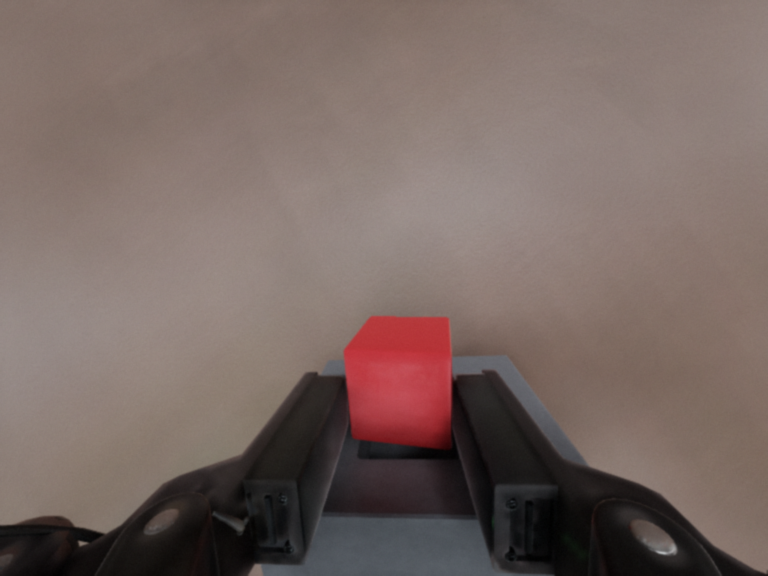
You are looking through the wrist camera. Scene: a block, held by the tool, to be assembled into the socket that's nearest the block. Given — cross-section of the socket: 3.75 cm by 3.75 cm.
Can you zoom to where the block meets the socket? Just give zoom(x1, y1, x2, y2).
zoom(290, 280, 520, 510)
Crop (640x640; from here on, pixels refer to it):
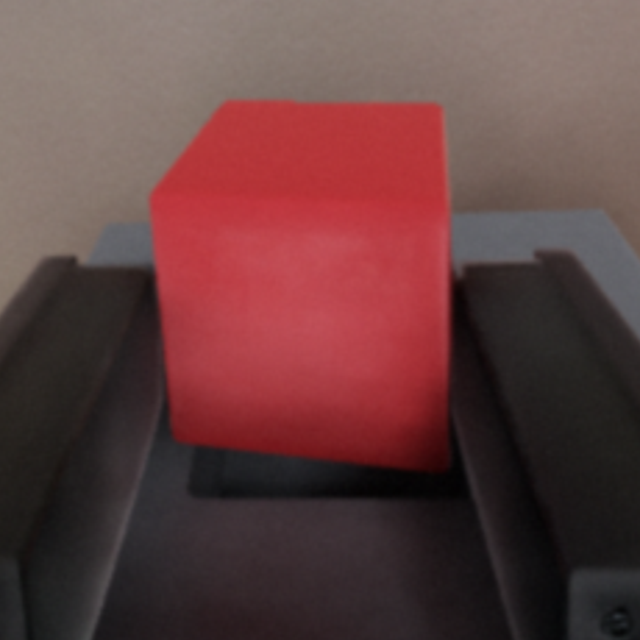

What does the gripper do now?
Swing the block's tail end 2° towards the camera, pivoting on its leading end. Twist it 8° counterclockwise, as seen from its tail end. Move the block 2 mm right and 2 mm towards the camera. Then slide it straight in.

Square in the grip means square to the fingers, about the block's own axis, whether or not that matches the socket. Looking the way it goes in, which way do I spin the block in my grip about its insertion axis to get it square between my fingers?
Counterclockwise

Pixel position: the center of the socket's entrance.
(337, 383)

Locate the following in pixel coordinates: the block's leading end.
(323, 368)

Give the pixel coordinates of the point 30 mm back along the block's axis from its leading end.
(314, 174)

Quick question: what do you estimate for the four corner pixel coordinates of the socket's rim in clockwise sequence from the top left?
(222, 304), (449, 299), (506, 499), (185, 498)

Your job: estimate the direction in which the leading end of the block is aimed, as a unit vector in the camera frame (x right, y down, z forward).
[0.06, 0.98, 0.21]

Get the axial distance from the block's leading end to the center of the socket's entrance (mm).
1 mm

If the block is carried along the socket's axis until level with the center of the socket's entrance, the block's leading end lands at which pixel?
(324, 373)
